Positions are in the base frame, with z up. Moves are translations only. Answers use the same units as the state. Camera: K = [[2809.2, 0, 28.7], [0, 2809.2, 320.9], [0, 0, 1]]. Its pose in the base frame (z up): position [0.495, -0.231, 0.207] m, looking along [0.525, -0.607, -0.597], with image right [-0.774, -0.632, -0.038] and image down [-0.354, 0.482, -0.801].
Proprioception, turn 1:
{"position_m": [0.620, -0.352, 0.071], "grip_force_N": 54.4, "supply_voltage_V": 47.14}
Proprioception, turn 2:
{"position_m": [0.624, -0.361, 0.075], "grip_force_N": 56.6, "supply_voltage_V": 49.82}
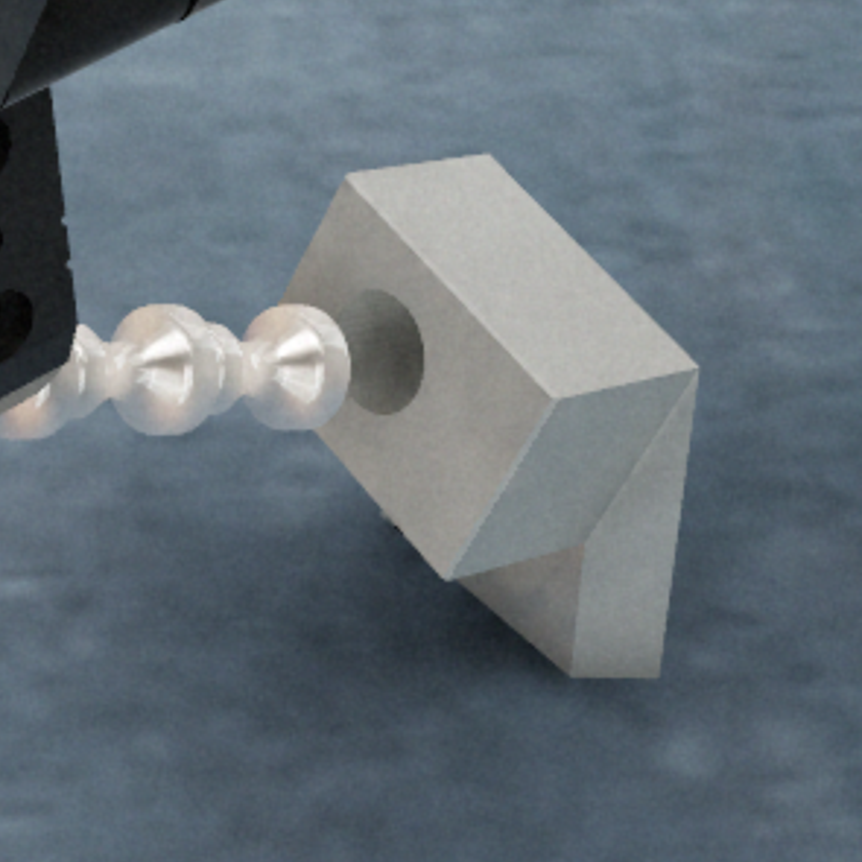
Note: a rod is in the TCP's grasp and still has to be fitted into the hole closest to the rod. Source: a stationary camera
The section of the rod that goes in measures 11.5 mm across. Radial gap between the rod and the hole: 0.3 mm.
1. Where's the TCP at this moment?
[0.624, -0.361, 0.075]
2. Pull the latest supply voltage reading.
49.82 V
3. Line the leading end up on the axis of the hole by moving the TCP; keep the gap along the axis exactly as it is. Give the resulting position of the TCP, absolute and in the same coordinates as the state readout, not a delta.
[0.627, -0.361, 0.073]
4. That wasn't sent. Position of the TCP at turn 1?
[0.620, -0.352, 0.071]
